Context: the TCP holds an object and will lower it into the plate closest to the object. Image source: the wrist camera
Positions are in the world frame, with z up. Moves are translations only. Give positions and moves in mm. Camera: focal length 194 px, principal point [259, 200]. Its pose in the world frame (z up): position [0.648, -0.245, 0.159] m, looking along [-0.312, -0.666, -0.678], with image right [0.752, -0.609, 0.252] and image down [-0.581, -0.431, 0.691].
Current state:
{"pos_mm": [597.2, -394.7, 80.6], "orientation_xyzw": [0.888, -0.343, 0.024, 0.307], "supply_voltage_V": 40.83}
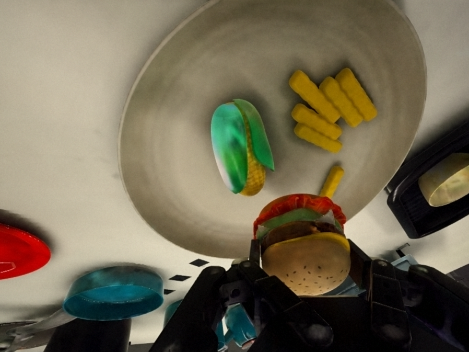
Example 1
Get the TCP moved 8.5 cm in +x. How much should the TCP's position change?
[85.0, 0.0, 0.0]
